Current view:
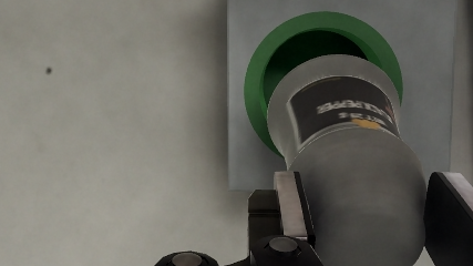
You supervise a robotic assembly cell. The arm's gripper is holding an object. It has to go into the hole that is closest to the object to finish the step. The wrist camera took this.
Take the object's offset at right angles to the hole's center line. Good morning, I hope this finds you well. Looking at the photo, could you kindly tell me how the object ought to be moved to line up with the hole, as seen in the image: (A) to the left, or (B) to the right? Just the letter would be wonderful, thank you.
A

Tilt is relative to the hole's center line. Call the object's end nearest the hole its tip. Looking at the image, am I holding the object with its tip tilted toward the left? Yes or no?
Yes

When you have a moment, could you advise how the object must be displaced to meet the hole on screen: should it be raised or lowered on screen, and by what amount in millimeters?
Raised, 6 mm

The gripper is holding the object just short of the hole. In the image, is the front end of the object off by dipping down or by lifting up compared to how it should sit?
up

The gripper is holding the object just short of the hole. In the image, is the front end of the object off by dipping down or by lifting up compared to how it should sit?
up
